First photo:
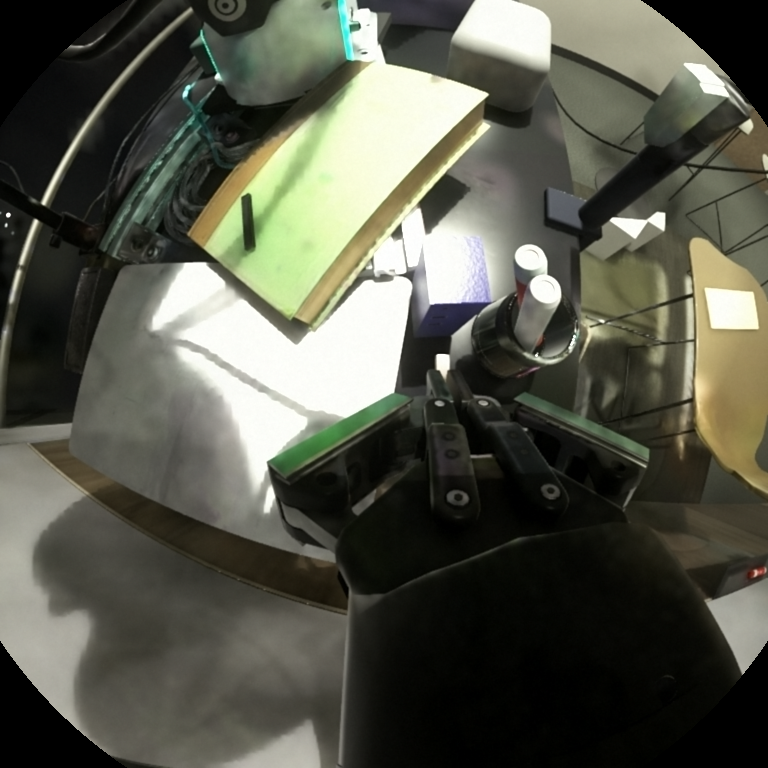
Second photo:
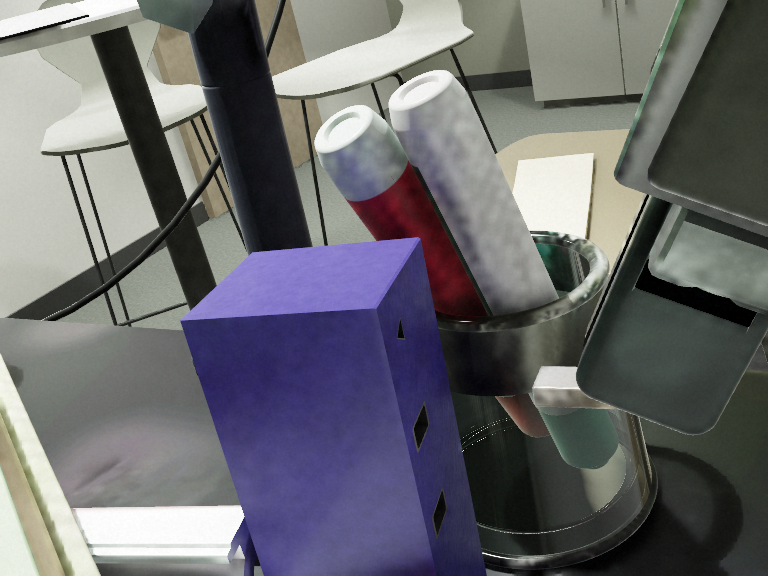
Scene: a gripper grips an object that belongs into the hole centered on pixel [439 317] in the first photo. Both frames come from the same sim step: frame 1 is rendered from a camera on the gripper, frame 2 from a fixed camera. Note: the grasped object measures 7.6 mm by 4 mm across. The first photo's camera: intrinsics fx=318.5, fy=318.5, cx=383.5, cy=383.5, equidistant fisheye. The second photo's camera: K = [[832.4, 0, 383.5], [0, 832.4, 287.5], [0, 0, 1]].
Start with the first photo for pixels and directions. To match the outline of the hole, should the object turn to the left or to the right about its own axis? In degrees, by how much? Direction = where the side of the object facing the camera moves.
0 deg
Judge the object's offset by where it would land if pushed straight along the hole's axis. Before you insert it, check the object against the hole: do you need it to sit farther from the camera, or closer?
Farther
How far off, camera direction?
9 mm too close to the camera.
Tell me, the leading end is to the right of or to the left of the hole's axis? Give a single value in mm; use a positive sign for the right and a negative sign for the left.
0
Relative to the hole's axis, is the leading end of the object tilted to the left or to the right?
Right
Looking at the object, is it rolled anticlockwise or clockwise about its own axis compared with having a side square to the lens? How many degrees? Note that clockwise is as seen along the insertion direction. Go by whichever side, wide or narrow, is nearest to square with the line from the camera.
Hard to tell from this view: somewhere between 22 deg clockwise and 12 deg anticlockwise. A closer look or another angle would help.
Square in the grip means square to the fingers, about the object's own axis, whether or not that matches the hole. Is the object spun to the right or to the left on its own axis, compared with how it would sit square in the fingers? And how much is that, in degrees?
0 deg
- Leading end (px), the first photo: (442,354)
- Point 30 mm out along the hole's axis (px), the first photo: (443,368)
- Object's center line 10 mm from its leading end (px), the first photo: (442,373)
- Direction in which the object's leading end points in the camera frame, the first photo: [0.02, -1.00, 0.00]
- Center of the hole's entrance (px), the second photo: (421,426)
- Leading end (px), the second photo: (537,385)
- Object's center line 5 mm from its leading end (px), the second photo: (566,386)
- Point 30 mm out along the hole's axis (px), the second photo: (583,424)
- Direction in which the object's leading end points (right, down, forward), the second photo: [-0.92, 0.02, 0.40]
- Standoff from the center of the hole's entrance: 23 mm
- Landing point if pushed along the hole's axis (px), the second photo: (409,389)
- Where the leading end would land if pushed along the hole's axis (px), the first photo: (438,313)
